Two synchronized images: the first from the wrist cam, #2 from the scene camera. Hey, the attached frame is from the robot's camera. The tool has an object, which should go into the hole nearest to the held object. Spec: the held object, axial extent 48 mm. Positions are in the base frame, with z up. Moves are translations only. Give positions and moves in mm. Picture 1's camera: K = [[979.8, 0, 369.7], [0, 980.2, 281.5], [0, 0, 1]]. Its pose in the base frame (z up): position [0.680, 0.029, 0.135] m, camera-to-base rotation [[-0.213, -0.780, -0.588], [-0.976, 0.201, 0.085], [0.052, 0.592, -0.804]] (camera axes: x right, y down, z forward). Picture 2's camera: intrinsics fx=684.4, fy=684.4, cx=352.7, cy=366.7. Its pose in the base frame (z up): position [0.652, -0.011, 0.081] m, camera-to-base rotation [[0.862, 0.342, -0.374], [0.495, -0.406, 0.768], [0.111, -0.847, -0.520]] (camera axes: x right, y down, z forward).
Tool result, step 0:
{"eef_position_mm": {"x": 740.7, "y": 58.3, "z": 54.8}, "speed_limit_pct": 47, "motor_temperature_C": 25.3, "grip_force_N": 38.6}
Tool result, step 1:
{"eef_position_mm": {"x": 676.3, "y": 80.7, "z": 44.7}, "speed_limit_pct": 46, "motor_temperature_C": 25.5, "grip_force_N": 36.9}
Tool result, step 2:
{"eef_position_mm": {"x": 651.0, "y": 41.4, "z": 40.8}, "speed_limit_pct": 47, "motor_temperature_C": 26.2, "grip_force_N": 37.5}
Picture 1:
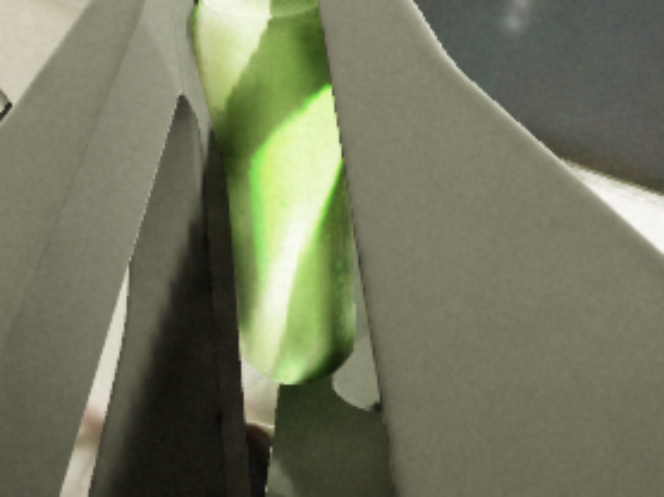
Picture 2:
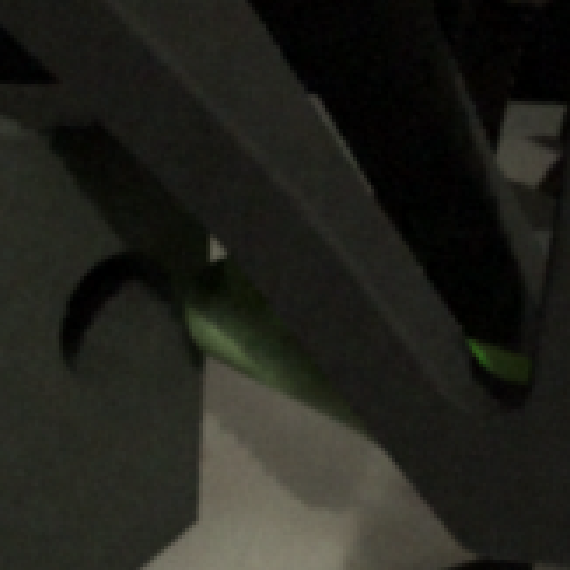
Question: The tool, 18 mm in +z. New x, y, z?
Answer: {"x": 651.0, "y": 41.4, "z": 58.8}
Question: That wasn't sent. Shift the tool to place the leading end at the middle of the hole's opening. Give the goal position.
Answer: {"x": 646.2, "y": 29.8, "z": 40.8}
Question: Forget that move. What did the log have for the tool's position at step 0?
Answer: {"x": 740.7, "y": 58.3, "z": 54.8}
